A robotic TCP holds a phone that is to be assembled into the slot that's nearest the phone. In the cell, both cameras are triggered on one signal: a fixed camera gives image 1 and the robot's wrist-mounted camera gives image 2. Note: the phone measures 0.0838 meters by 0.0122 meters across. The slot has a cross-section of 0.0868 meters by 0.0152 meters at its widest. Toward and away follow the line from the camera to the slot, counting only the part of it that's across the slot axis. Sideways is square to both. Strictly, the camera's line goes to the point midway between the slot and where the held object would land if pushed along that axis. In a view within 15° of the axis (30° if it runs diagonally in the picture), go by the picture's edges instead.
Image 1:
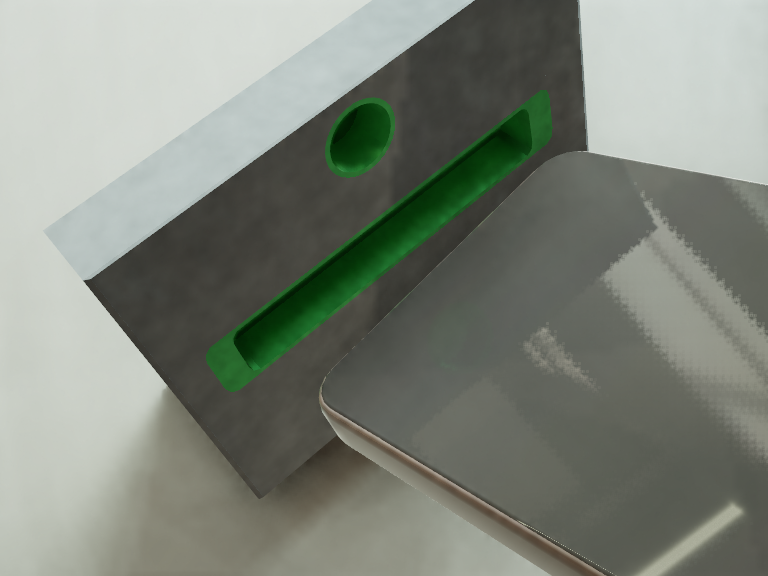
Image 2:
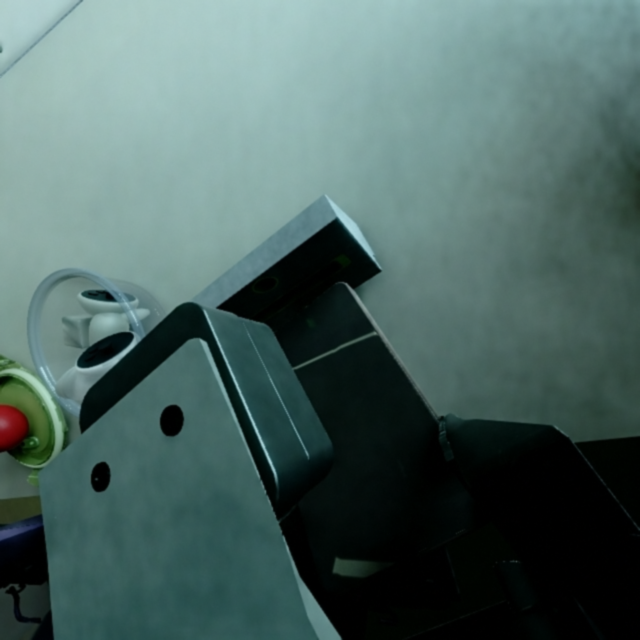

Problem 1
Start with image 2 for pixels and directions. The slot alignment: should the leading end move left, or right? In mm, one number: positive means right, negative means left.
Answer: -0.3
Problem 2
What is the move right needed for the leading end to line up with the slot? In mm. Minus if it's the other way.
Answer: -0.3
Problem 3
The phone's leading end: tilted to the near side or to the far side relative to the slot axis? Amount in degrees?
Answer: far side, 19°
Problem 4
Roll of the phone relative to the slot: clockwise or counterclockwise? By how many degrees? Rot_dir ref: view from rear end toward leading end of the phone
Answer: clockwise, 1°
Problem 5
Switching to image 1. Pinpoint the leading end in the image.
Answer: [447, 279]
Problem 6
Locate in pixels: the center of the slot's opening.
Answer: [393, 236]
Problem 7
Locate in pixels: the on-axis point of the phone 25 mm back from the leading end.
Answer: [534, 311]
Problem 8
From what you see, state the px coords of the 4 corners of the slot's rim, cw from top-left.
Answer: [229, 337], [527, 104], [533, 150], [253, 374]
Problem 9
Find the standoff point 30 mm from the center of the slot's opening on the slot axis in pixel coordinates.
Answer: [483, 309]
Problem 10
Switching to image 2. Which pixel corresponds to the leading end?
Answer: [300, 317]
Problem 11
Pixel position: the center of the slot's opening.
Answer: [291, 296]
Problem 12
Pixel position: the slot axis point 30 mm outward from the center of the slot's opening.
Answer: [306, 331]
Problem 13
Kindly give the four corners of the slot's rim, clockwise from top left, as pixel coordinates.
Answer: [242, 323], [335, 259], [343, 267], [255, 326]
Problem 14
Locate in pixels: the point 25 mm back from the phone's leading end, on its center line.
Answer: [312, 342]
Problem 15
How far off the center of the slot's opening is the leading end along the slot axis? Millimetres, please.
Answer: 18.4 mm
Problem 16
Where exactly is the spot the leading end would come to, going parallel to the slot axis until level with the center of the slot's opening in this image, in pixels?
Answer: [291, 296]
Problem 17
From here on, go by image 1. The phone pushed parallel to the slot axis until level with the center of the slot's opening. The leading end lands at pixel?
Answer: [394, 236]
